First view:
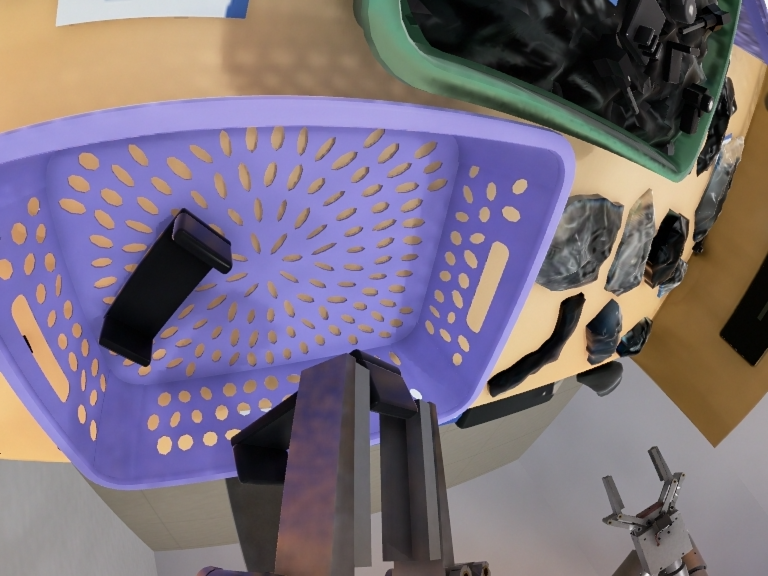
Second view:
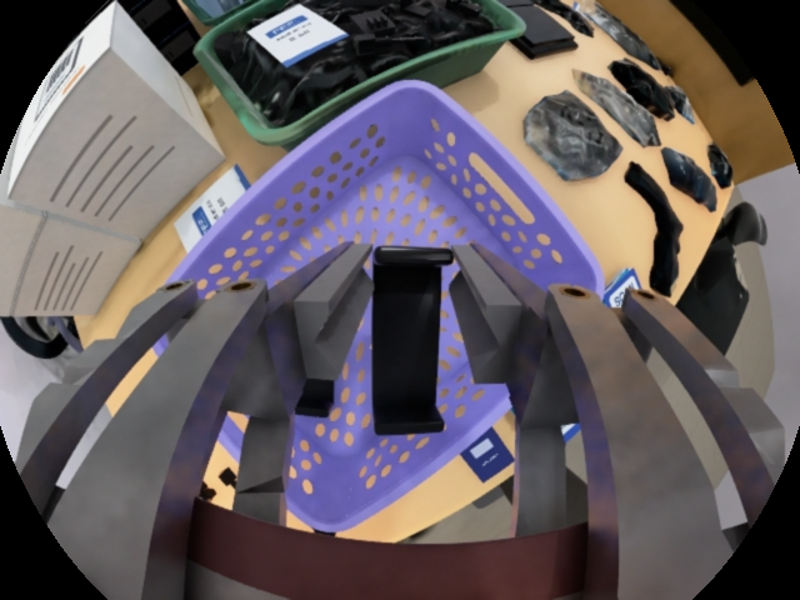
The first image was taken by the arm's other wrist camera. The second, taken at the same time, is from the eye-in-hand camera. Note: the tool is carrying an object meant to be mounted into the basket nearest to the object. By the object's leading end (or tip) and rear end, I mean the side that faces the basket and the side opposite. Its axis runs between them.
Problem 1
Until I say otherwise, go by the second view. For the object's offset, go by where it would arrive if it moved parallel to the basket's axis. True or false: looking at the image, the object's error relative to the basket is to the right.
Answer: True

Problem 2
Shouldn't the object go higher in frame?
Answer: Yes

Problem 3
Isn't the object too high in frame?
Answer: No

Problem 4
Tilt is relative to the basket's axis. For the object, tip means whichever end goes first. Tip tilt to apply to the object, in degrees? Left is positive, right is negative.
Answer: -5°

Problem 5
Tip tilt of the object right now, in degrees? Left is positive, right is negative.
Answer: +5°

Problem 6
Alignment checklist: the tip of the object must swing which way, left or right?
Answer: right

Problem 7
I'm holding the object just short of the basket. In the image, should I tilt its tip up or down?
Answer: Down

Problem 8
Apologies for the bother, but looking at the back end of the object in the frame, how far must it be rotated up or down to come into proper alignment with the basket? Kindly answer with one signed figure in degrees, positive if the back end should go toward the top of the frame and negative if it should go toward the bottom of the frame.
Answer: +7°
